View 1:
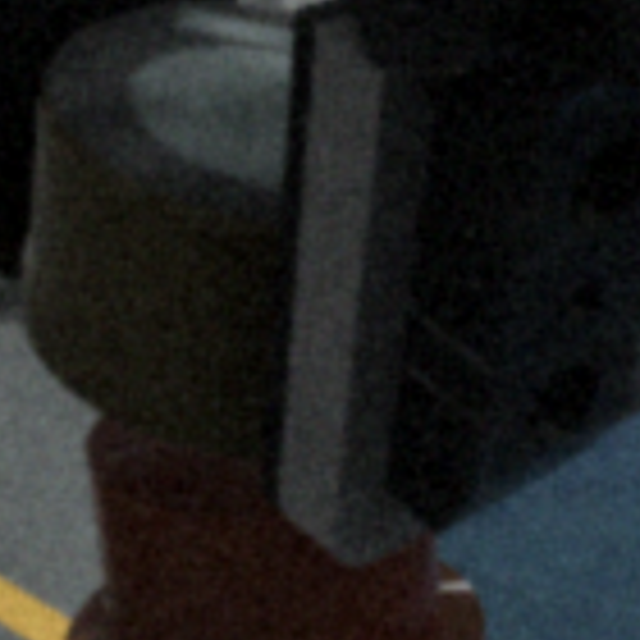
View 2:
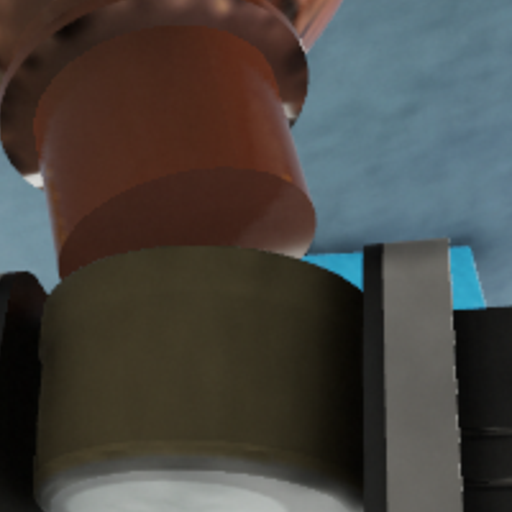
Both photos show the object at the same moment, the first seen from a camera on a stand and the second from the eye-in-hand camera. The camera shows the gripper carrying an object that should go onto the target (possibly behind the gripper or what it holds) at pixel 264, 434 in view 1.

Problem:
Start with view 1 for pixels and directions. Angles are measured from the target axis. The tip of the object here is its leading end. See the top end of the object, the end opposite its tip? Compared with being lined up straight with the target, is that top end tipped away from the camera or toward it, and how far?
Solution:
Toward the camera, 12 degrees.
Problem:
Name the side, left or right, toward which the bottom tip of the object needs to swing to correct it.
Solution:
right
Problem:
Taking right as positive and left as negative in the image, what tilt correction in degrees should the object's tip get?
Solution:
9°
